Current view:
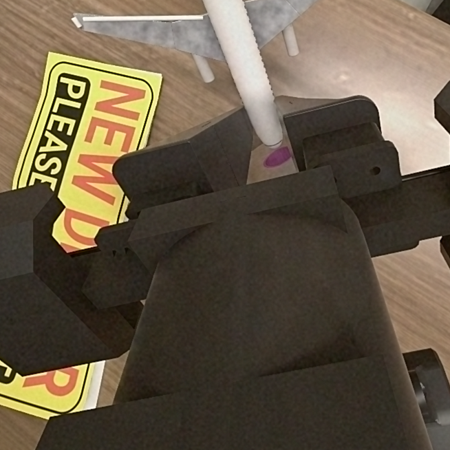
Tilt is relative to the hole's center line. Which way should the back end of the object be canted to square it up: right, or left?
It should be canted left.
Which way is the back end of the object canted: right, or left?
It's canted right.
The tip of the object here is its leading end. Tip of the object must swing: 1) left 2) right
2
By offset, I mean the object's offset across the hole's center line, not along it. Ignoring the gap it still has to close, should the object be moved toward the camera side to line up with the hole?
Yes
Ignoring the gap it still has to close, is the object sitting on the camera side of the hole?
No
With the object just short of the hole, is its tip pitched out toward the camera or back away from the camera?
Back away from the camera
